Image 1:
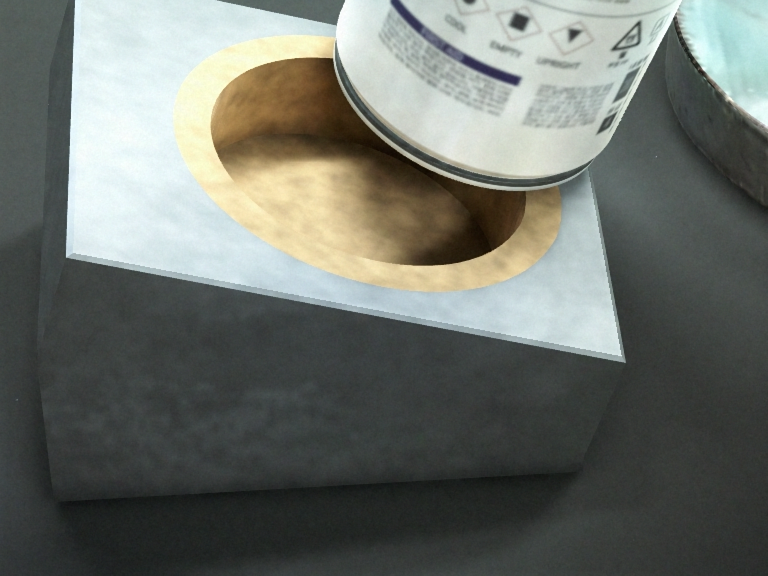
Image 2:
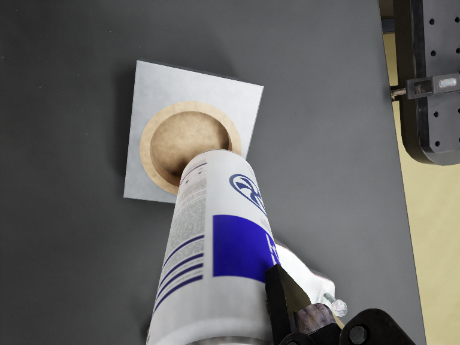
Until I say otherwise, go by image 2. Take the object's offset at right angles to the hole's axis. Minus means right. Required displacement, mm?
16 mm
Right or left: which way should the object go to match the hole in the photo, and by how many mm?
Left, 16 mm
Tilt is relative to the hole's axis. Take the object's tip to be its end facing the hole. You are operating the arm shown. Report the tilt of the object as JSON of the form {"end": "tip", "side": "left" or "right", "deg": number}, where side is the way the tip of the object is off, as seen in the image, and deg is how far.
{"end": "tip", "side": "right", "deg": 5}
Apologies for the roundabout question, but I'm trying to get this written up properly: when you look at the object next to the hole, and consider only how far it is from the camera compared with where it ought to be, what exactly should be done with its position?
Move it closer to the camera
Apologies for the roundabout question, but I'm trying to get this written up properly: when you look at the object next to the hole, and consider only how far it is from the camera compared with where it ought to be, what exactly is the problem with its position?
It's too far from the camera
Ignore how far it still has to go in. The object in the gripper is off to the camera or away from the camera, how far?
Away from the camera, 29 mm.
